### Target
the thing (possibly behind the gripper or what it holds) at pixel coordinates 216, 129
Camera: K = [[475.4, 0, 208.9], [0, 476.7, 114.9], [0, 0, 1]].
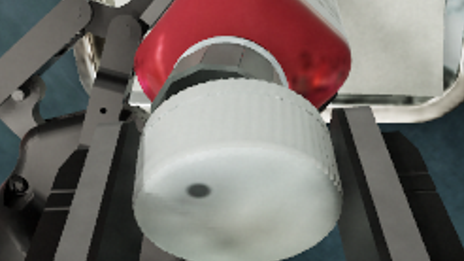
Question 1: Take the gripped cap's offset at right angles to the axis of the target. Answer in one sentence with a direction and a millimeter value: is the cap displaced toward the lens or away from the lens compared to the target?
It is displaced 4.6 mm toward the lens.
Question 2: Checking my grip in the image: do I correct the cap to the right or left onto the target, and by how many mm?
Left, 5.3 mm
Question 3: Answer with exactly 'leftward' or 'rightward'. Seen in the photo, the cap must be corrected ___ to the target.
leftward
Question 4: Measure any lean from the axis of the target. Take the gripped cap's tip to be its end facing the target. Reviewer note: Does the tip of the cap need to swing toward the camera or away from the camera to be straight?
The tip needs to swing 15° away from the camera.
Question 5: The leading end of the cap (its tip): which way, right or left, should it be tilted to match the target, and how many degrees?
Right, 13°
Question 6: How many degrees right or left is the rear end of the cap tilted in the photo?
13° right.
